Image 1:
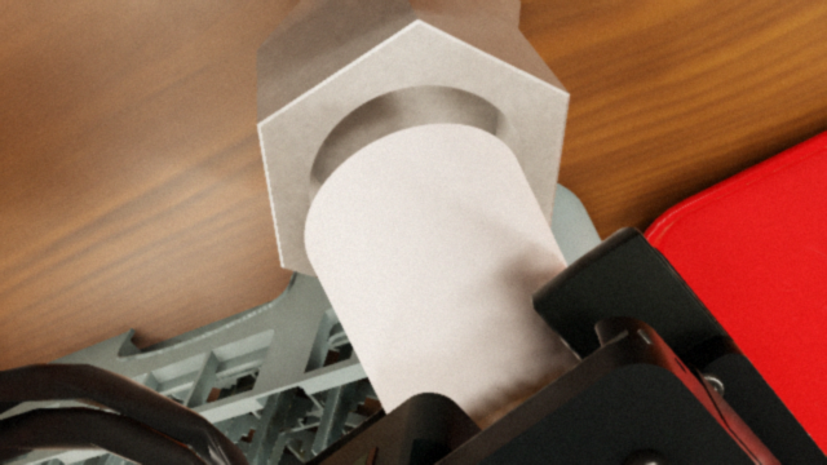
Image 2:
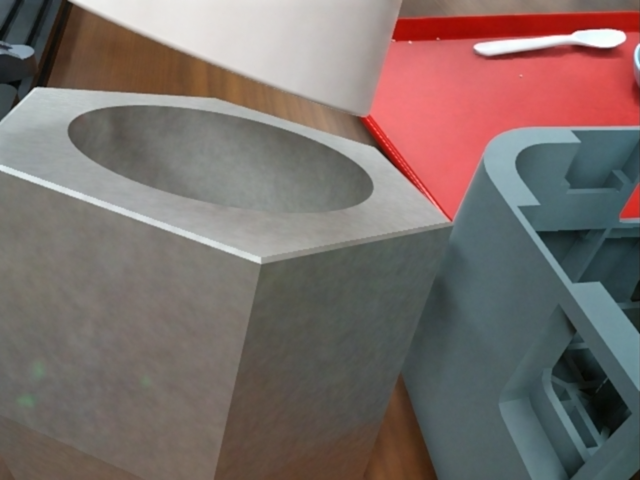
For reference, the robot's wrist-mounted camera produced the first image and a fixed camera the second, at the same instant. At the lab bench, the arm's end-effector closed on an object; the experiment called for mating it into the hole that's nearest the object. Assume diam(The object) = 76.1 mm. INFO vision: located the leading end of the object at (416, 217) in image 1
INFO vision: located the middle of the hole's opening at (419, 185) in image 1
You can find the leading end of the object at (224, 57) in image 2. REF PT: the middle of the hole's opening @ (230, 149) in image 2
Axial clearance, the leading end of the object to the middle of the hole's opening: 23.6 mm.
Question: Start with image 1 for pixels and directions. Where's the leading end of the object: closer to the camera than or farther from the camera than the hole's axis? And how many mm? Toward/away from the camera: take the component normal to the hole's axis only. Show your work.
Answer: Image 1: leading end at (416, 217), hole at (419, 185)
Image 2: leading end at (224, 57), hole at (230, 149)
Let g be the gap along the axis, d the offset away from image 1's camera, and s the offset to the right in image 1
s ≈ -4.2 mm
In image 1 it looks 9.8 mm out along the axis: 0.59 g + 0.81 d + 0.01 s = 9.8
In image 2 it looks 21.6 mm out along the axis: 0.96 g - 0.04 d + 0.28 s = 21.6
Solving: g = 23.5 mm, d = -5.0 mm
Answer: Closer, 5.0 mm
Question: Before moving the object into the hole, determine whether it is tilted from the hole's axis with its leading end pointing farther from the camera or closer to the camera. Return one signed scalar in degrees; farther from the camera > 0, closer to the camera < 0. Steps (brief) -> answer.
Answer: If it were straight, the object would be seen about 38° from end-on
It's seen about 47° from end-on
Its back end leans 47 - 38 = 9° farther from the camera, so its leading end points closer to the camera
Answer: -9
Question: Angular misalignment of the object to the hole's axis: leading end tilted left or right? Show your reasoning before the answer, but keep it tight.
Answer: Leading end at (416, 217)
50 mm back along its center line: (472, 332)
If it were straight, that would be at (450, 324)
The difference has a component of 19.2 px right
At about 3.56 px/mm, that's 19.2 / 3.56 = 5.4 mm
Its back end leans asin(5.4 / 50) = 6° that way, so its leading end points left
Answer: Left
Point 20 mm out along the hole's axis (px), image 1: (430, 218)
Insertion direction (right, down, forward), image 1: [-0.18, -0.61, 0.77]
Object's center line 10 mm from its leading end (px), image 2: (237, 16)
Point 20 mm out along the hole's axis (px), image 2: (243, 75)
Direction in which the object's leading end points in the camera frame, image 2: [-0.37, 0.88, 0.28]
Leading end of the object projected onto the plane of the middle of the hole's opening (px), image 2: (209, 149)
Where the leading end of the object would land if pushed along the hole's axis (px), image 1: (404, 179)
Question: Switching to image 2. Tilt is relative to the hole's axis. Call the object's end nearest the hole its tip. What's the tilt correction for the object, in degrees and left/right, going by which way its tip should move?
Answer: 9° right
